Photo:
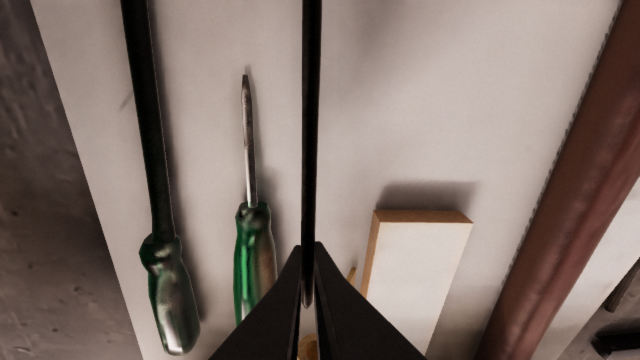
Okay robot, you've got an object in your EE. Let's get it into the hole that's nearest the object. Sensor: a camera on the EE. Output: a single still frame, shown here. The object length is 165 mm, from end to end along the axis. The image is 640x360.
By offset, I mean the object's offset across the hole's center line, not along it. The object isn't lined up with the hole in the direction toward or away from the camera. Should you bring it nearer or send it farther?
Nearer
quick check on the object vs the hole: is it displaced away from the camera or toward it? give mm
away from the camera, 6.8 mm
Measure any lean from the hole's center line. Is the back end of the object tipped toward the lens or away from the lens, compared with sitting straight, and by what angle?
Away from the lens, 6°
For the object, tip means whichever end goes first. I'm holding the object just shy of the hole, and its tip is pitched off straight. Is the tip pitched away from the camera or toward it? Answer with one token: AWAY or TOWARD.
TOWARD
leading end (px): (306, 307)
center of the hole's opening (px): (314, 349)
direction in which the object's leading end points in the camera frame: [-0.03, 0.96, 0.29]
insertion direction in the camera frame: [-0.04, 0.92, 0.38]
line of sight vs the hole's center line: 32°
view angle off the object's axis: 44°
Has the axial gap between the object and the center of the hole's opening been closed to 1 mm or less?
no
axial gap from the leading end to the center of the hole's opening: 21.9 mm
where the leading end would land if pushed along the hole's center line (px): (306, 336)
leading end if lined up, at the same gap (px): (315, 320)
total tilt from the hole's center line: 6°
